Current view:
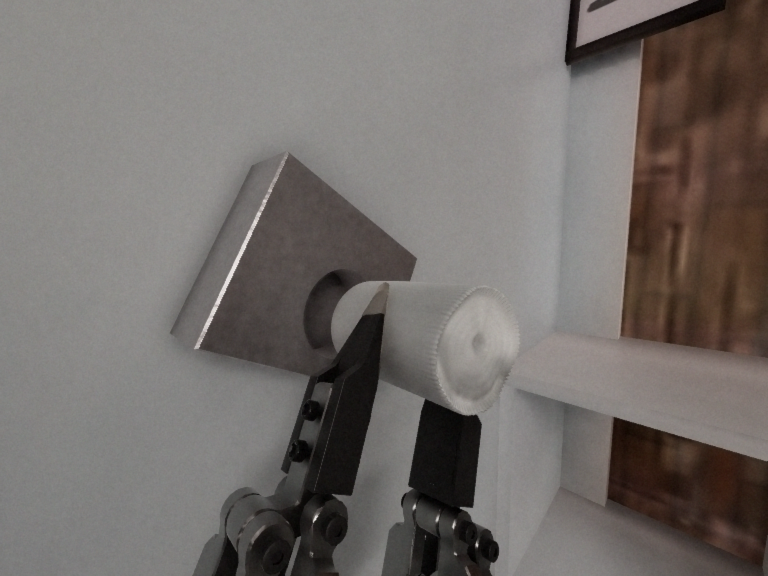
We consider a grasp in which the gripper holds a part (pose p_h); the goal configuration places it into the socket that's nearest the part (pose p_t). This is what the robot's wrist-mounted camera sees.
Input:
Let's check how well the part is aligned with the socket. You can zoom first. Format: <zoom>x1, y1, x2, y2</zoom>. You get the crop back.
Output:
<zoom>260, 140, 560, 440</zoom>
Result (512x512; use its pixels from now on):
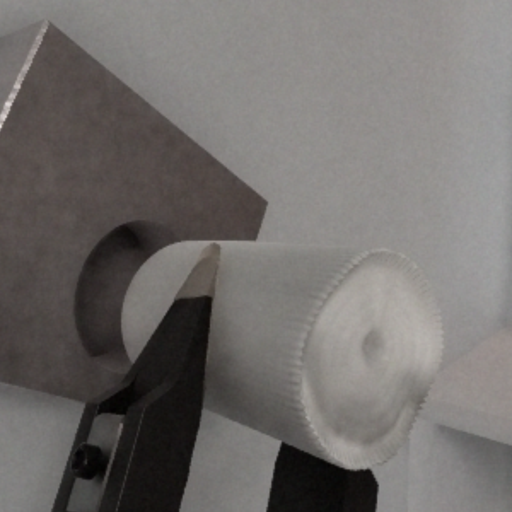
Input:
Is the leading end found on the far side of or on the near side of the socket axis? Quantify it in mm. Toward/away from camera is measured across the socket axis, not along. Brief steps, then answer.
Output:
Leading end at (184, 314), socket at (139, 296)
Gap along the axis ≈ 12.0 mm
Pushed straight in, it lands at (154, 307)
Its miss has a component of 16.1 px to the far side
Scale that way ≈ 2.78 px/mm
Offset = 16.1 / 2.78 = 5.8 mm
Final answer: 5.8 mm to the far side
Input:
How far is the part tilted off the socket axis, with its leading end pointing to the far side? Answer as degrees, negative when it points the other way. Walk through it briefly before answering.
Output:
If it were straight, the part would be seen about 45° from end-on
It's seen about 32° from end-on
Its tail end leans 45 - 32 = 13° to the near side, so its leading end points to the far side
Final answer: 13
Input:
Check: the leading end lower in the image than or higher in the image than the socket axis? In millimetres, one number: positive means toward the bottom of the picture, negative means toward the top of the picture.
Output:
2.0
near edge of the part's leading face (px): (119, 300)
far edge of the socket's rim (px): (192, 308)
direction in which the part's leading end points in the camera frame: [-0.56, -0.02, 0.83]
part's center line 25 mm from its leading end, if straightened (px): (259, 331)
